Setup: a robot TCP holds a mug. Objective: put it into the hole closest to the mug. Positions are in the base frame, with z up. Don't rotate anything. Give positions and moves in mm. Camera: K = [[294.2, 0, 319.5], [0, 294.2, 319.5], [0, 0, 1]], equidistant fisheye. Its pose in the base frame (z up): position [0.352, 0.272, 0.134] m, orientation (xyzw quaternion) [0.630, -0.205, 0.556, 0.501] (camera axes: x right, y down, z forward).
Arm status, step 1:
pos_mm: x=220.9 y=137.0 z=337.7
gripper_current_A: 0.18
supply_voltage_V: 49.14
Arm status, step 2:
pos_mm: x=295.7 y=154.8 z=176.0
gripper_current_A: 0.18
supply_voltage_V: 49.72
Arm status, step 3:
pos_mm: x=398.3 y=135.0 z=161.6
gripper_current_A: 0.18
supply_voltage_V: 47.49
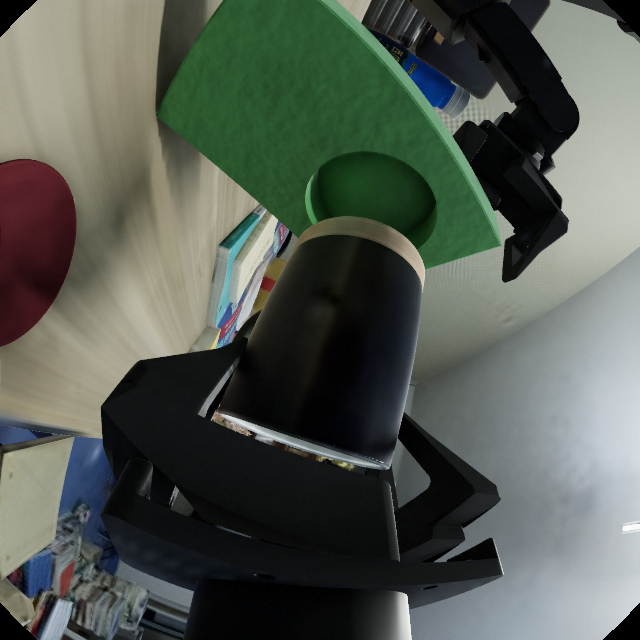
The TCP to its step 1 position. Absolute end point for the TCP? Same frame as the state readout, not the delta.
x=220.9 y=137.0 z=337.7
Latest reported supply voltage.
47.49 V
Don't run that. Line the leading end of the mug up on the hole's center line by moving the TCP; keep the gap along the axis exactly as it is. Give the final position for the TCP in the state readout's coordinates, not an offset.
x=398.3 y=152.7 z=154.1
